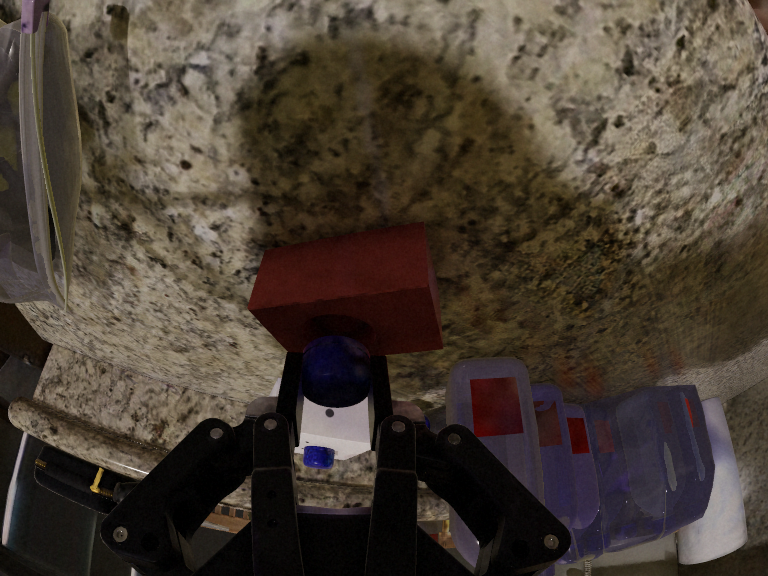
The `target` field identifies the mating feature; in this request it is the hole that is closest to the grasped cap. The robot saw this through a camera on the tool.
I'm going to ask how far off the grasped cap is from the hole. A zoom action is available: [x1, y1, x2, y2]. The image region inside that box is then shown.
[250, 280, 400, 430]
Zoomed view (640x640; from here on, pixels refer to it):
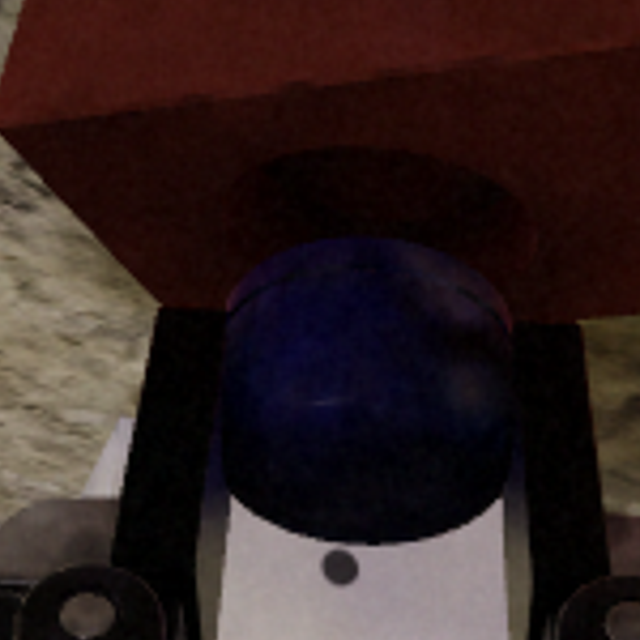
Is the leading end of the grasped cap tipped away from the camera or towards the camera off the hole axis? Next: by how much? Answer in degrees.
12 degrees away
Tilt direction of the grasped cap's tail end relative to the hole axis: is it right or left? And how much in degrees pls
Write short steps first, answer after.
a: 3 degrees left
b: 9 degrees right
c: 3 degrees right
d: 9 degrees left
Leading end at x=367, y=332
10 mm back along its center line: x=365, y=409
If it were straight, that would be at x=359, y=418
The difference has a component of 4.9 px right
At about 9.78 px/mm, that's 4.9 / 9.78 = 0.5 mm
Its tail end leans asin(0.5 / 10) = 3° that way, so its leading end points left
Final answer: c
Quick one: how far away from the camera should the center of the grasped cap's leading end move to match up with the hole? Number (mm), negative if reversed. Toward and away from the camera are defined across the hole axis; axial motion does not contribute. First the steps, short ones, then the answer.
Leading end at x=367, y=332, hole at x=378, y=233
Gap along the axis ≈ 10.1 mm
Pushed straight in, it lands at x=376, y=249
Its miss has a component of 16.3 px away from the camera
Scale that way ≈ 4.52 px/mm
Offset = 16.3 / 4.52 = 3.6 mm
Final answer: -3.6
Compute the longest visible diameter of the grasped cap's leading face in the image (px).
289
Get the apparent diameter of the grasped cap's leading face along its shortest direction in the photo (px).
177
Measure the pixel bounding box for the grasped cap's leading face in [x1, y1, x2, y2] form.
[224, 236, 512, 414]
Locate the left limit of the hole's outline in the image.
x=220, y=215
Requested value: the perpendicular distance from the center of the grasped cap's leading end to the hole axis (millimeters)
3.6
